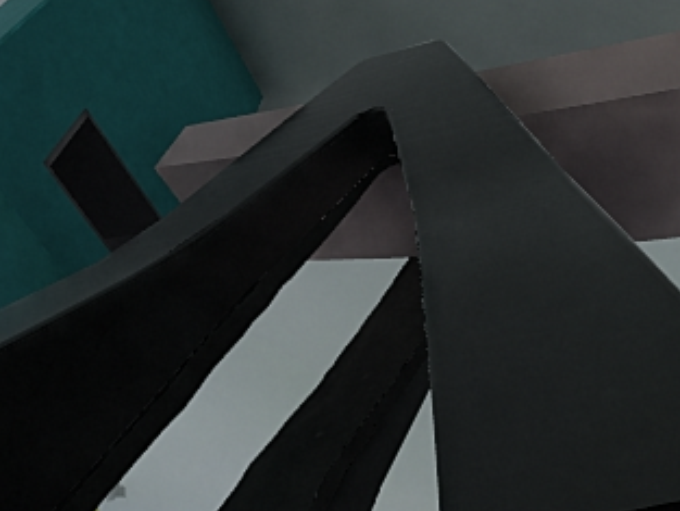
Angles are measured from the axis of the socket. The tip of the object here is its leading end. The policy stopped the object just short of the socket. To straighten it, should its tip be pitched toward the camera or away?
Its tip should be pitched toward the camera.
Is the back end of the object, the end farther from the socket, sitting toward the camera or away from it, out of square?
Toward the camera
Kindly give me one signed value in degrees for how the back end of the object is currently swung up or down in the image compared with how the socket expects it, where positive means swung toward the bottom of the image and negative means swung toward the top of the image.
+6°
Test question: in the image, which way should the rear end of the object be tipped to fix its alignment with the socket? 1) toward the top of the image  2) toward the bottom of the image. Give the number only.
1
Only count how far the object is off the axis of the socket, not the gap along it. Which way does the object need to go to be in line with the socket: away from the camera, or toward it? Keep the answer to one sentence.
It needs to go toward the camera.
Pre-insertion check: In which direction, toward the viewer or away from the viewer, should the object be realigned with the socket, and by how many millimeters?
Toward the viewer, 7.0 mm
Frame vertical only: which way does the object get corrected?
Toward the top
